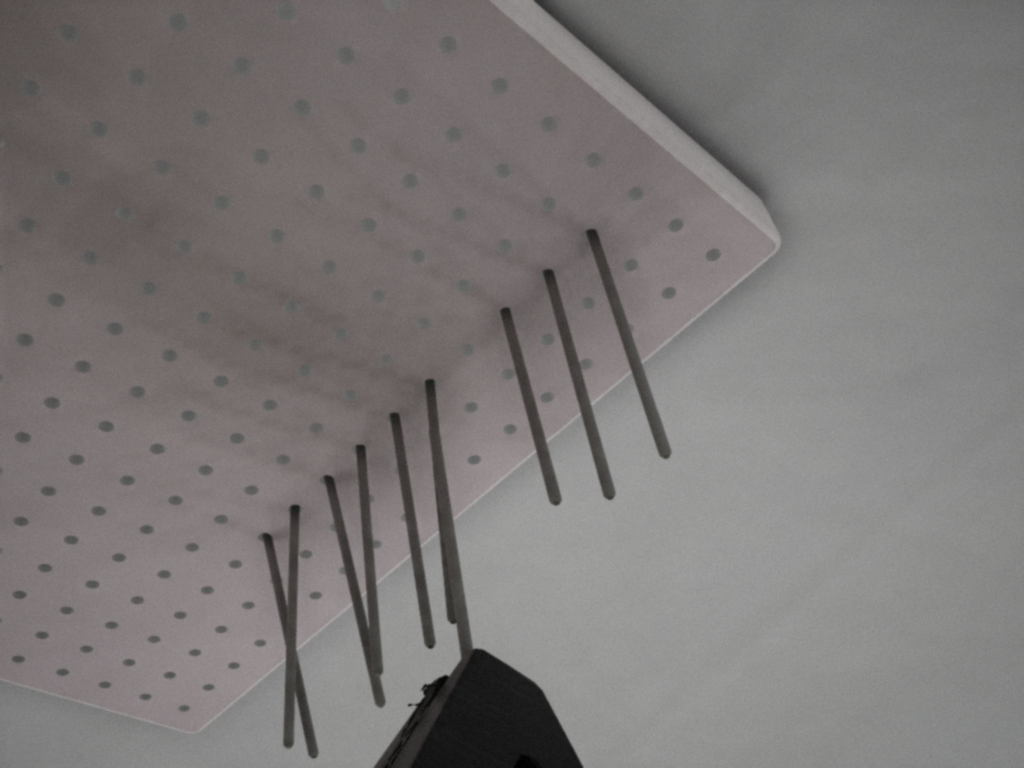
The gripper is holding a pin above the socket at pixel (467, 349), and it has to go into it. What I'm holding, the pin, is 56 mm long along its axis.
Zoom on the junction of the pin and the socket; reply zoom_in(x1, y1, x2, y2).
zoom_in(240, 240, 570, 570)
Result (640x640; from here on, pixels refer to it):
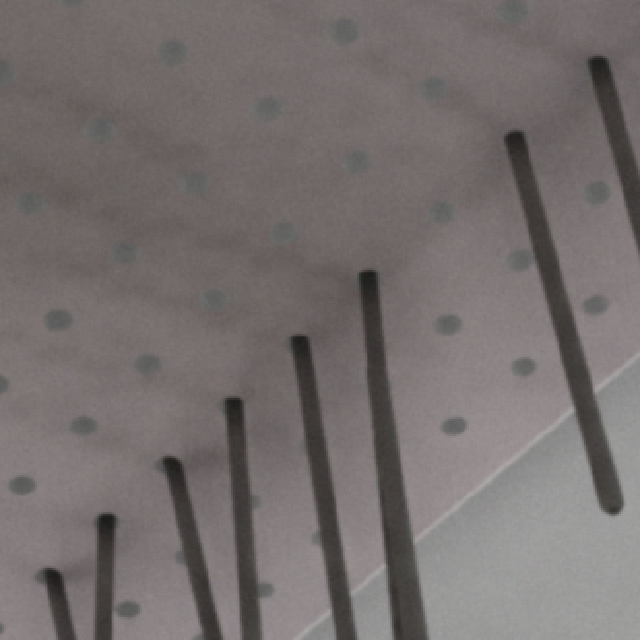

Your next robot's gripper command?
Swing the pin's tail end 3° further from the camera, pivoting on its leading end. Shift the pin 7 mm to the right and 2 mm further from the camera. Then push it straight in.

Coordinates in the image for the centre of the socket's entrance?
[440, 212]

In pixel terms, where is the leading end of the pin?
[375, 365]

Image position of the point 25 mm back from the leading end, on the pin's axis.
[410, 599]

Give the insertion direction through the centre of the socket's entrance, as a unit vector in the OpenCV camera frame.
[-0.15, -0.69, 0.70]

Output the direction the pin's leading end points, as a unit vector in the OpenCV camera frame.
[-0.15, -0.65, 0.75]

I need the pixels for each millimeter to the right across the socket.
11.5

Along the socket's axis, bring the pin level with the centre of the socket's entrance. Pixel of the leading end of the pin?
[353, 211]
